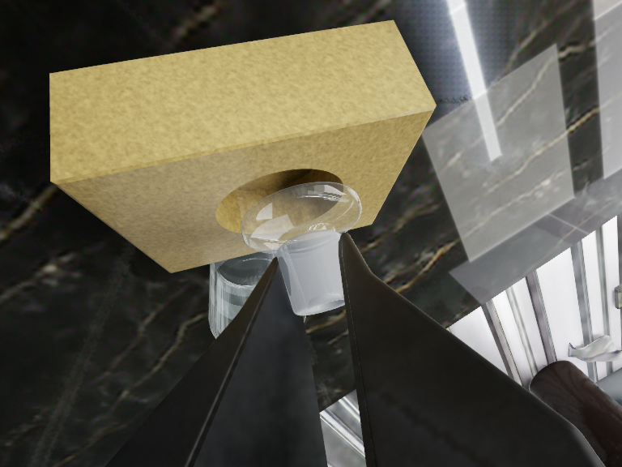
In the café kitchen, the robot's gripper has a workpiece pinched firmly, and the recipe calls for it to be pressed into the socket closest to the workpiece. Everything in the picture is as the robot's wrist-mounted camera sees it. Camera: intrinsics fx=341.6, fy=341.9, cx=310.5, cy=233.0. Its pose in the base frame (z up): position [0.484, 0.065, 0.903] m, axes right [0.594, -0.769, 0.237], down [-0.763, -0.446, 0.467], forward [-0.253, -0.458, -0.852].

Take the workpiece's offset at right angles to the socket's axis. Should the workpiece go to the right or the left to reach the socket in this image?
The left
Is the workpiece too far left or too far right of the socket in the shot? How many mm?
Right, 4.8 mm
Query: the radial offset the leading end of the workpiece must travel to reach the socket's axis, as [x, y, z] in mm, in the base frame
[-1.9, 5.5, 2.1]
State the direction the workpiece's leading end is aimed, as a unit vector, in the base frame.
[0.44, 0.43, -0.79]
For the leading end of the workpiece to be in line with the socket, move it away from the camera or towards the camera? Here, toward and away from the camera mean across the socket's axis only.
Towards
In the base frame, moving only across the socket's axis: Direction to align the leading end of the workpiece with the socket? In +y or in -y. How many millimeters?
+y, 5.5 mm
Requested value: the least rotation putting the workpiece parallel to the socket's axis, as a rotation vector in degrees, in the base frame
[1, -1, 0]
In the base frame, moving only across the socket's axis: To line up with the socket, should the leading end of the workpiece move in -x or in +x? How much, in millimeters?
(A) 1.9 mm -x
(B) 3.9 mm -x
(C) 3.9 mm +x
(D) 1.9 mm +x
A
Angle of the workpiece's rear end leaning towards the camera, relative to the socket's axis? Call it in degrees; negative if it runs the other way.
+1.4
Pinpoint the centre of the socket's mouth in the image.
[281, 206]
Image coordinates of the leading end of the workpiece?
[299, 213]
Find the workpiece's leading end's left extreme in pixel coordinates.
[241, 228]
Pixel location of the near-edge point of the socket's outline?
[271, 173]
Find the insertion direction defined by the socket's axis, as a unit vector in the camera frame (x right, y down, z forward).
[-0.27, -0.90, 0.34]
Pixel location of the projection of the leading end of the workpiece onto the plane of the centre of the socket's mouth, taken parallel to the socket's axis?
[298, 207]
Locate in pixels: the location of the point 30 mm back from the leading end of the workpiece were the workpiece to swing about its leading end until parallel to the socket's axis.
[326, 305]
